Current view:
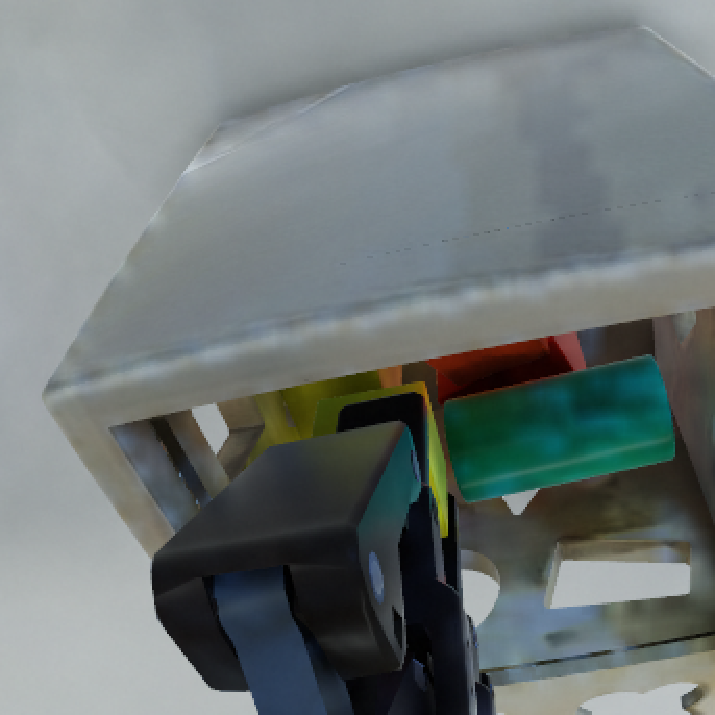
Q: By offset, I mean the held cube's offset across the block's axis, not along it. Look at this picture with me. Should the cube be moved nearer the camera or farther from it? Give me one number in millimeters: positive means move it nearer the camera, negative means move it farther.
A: -3.1 mm

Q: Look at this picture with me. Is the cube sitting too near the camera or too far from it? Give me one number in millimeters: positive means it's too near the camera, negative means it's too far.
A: +3.1 mm

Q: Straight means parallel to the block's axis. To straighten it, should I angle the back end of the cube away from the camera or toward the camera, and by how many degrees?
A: Away from the camera, 3.1 degrees

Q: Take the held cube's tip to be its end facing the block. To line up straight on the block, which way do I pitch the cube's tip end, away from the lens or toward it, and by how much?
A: Toward the lens, 3.1°

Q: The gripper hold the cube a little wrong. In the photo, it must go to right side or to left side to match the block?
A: Left side

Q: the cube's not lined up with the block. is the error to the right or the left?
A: to the right
